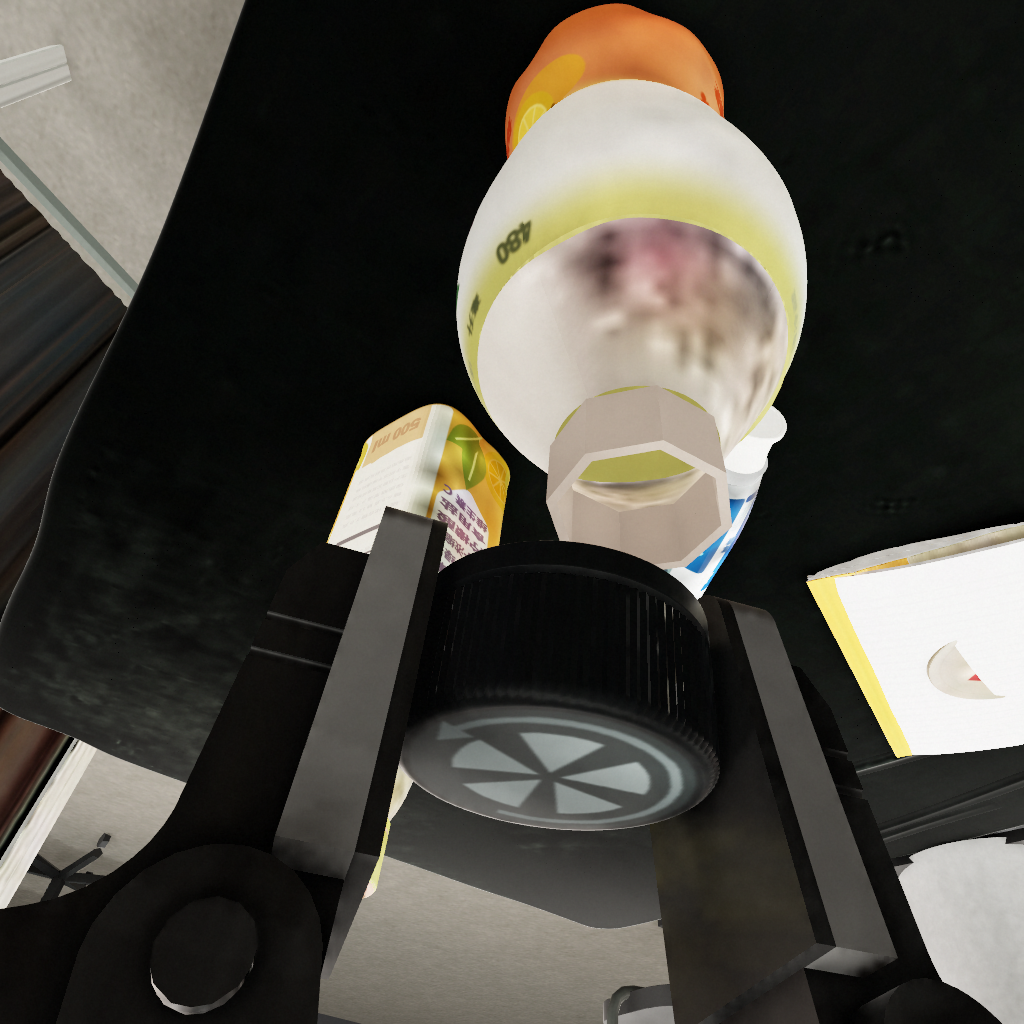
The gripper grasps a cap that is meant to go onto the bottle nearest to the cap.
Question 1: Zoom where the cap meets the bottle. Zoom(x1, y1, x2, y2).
zoom(230, 240, 770, 780)
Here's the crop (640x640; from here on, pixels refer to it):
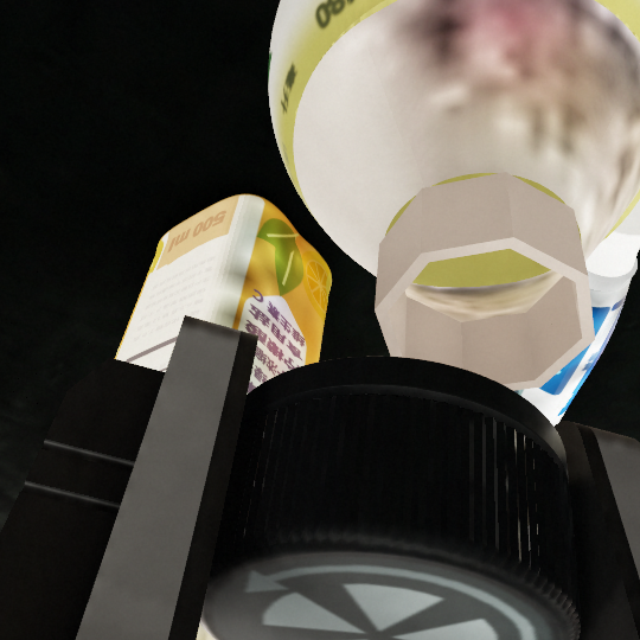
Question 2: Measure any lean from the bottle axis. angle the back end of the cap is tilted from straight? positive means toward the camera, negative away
-4°
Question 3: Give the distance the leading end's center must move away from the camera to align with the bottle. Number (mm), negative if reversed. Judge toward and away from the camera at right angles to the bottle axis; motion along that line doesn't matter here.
5
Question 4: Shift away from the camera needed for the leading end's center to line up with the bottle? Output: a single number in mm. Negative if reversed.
5
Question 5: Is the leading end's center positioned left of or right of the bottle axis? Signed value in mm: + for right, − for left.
-10
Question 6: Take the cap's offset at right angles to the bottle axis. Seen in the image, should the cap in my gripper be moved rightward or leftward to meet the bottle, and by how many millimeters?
Rightward, 10 mm
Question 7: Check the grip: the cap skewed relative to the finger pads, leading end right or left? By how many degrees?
0°
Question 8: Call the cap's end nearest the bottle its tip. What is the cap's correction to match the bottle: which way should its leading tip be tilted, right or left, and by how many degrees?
Left, 2 degrees
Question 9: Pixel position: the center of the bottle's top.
[485, 325]
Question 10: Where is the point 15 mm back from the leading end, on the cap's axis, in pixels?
[379, 622]
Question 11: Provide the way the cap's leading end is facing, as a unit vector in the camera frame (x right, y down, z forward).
[0.11, -0.73, 0.67]
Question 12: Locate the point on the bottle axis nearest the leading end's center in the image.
[496, 495]
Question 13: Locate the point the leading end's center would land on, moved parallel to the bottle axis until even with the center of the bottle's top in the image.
[399, 296]
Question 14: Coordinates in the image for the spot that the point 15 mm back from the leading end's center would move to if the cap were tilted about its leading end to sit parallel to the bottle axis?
[383, 617]
